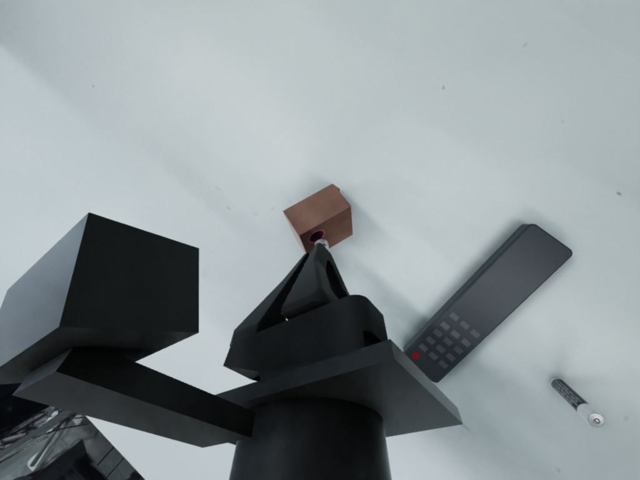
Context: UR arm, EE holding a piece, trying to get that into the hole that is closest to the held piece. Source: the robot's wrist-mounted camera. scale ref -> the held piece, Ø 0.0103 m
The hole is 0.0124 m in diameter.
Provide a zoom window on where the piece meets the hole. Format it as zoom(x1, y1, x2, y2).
zoom(270, 190, 370, 290)
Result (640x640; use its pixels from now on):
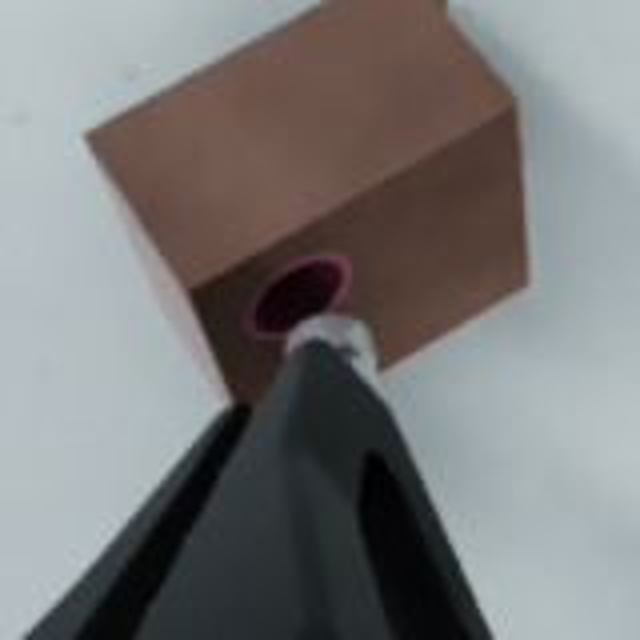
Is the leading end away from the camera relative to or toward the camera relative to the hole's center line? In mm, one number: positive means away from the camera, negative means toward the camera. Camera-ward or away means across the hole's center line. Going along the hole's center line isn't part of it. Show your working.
Leading end at (328, 337), hole at (298, 297)
Gap along the axis ≈ 6.9 mm
Pushed straight in, it lands at (299, 296)
Its miss has a component of 0.7 px toward the camera
Scale that way ≈ 4.21 px/mm
Offset = 0.7 / 4.21 = 0.2 mm
=> -0.2
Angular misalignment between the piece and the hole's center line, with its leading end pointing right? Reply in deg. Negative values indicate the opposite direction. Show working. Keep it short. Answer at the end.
Leading end at (328, 337)
10 mm back along its center line: (334, 401)
If it were straight, that would be at (371, 399)
The difference has a component of 31.4 px left
At about 8.69 px/mm, that's 31.4 / 8.69 = 3.6 mm
Its tail end leans asin(3.6 / 10) = 21° that way, so its leading end points right
=> 21
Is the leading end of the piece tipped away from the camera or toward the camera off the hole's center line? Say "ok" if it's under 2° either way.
Away
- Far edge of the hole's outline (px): (313, 318)
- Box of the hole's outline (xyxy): [253, 260, 343, 333]
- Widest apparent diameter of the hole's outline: 103 px
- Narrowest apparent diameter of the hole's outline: 52 px
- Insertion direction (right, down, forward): [-0.50, -0.71, 0.49]
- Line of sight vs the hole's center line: 60°
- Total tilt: 27°
